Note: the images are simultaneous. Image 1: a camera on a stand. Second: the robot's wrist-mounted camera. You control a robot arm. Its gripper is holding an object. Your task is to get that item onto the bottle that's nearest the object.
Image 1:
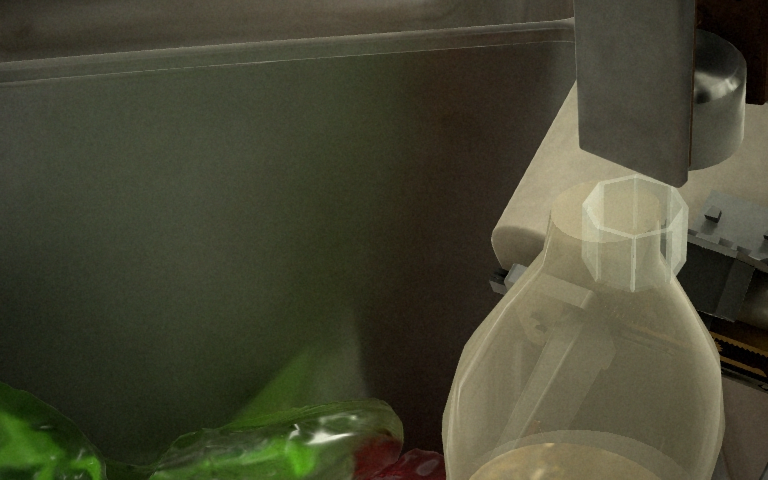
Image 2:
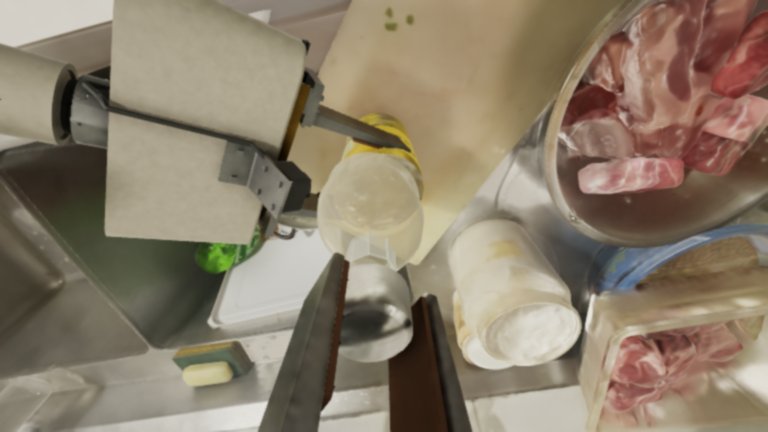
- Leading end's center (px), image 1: (677, 132)
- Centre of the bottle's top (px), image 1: (635, 205)
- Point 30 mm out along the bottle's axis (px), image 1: (638, 100)
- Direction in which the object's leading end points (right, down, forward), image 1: [0.06, 0.78, 0.62]
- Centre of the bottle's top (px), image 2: (369, 273)
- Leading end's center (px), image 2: (369, 294)
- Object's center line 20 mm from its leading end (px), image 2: (368, 337)
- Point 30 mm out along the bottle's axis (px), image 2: (367, 326)
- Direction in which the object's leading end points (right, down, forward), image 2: [-0.01, -0.51, 0.86]
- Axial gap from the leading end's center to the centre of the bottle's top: 22 mm
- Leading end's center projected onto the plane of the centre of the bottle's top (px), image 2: (371, 258)
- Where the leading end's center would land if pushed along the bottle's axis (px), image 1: (674, 209)

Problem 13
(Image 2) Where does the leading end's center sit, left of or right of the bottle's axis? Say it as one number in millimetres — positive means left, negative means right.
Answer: 0

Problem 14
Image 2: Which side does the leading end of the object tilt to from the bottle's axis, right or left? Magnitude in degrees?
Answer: 0°

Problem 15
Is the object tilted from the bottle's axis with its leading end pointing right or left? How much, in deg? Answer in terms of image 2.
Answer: 0°

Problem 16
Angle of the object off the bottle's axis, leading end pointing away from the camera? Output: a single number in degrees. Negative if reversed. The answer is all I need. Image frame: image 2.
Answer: -1

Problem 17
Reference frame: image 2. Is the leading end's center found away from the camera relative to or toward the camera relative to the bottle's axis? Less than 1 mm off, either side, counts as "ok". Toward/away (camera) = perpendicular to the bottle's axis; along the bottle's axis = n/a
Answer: Toward

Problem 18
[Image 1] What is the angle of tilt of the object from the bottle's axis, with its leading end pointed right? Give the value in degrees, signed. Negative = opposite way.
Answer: 1

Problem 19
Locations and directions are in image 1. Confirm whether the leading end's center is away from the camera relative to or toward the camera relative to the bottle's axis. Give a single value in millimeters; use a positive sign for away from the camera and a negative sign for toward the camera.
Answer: -1
